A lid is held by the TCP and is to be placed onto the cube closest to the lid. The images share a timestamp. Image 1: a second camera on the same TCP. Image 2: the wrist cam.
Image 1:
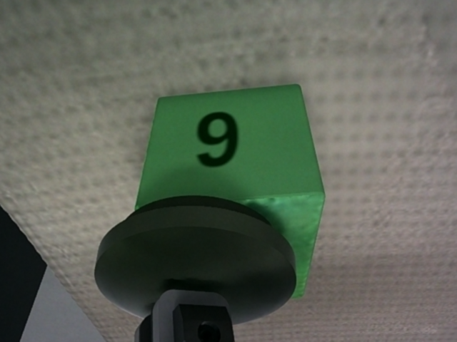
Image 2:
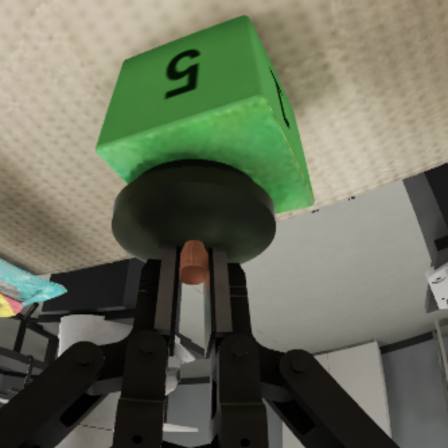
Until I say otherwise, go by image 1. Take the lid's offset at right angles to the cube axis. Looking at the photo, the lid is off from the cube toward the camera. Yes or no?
Yes

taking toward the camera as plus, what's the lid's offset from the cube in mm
+11 mm

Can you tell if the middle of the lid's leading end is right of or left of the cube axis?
Left

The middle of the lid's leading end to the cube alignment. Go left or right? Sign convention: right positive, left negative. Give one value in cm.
+1.0
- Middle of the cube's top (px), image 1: [225, 260]
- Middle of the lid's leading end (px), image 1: [198, 247]
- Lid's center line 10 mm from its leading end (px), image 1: [197, 272]
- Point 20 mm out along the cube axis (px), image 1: [225, 311]
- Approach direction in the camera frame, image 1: [0.00, -0.71, 0.71]
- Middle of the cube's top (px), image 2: [212, 182]
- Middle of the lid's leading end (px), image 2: [194, 205]
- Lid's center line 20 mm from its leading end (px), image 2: [193, 246]
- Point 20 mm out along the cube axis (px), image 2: [212, 223]
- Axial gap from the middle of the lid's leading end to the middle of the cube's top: 0.2 cm
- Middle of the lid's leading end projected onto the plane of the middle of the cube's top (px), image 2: [194, 201]
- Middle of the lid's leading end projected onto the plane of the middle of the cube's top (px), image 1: [199, 242]
